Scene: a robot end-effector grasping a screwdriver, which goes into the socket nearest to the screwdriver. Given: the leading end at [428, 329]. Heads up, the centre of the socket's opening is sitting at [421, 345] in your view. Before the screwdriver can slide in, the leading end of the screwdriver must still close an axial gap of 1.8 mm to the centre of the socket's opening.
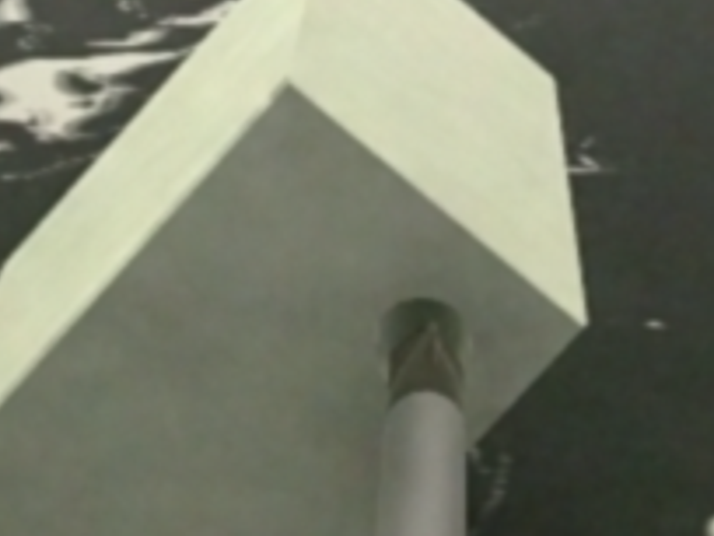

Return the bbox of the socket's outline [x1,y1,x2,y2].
[370, 298, 471, 393]
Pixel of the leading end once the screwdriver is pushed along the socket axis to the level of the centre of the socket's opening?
[428, 319]
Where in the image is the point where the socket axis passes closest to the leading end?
[420, 356]
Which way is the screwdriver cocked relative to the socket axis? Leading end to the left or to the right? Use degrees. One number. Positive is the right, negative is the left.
0
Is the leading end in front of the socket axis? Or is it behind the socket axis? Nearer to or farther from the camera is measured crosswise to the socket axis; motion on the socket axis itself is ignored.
in front
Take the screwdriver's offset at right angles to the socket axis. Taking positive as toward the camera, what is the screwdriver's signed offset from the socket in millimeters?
+2.3 mm
